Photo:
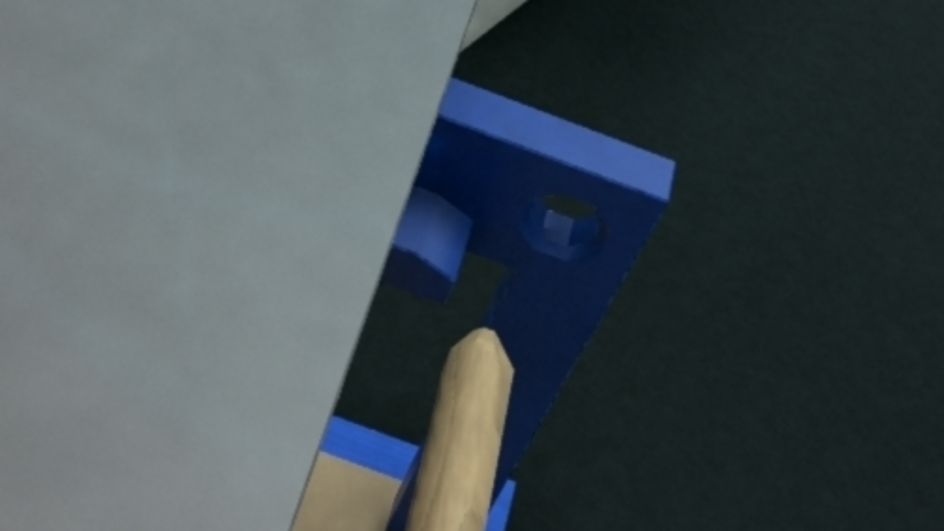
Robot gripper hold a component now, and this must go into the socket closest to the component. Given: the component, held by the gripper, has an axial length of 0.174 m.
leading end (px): [484, 337]
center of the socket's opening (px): [563, 226]
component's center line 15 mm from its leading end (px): [467, 419]
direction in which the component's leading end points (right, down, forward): [0.13, -0.51, 0.85]
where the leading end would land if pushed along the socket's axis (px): [520, 210]
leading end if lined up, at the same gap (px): [530, 355]
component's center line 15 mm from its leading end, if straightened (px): [457, 435]

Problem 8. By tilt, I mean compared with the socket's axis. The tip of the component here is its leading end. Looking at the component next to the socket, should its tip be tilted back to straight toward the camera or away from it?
Its tip should be tilted back toward the camera.

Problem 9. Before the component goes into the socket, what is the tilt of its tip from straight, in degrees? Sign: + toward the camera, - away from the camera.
-12.3°

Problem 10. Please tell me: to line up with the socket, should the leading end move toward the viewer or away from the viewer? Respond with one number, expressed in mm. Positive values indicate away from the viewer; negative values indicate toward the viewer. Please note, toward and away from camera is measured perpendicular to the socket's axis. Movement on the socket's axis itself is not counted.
+1

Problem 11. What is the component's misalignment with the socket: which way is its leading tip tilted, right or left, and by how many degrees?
Left, 2.8 degrees

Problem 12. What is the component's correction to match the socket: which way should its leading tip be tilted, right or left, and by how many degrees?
Right, 2.8 degrees
